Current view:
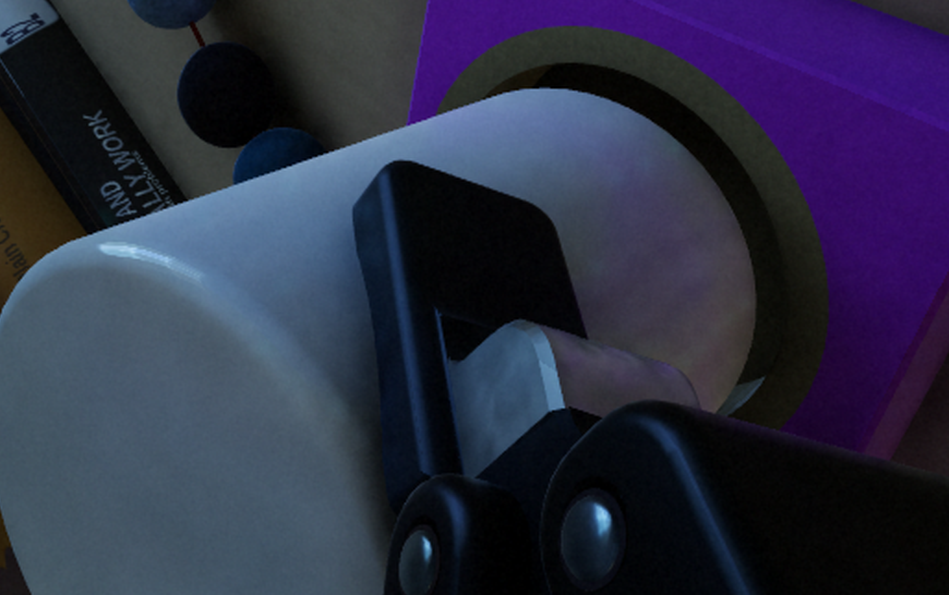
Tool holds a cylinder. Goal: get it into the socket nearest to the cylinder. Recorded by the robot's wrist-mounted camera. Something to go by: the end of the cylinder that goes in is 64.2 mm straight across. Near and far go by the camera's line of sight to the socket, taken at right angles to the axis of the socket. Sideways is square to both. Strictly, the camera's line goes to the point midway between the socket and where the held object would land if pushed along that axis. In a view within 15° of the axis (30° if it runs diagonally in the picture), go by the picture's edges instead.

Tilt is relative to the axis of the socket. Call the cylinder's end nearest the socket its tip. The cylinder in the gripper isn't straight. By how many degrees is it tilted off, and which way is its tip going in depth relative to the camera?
10°, tip away from the camera

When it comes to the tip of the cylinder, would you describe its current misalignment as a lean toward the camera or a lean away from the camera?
Away

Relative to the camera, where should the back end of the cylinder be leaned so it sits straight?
Away from the camera
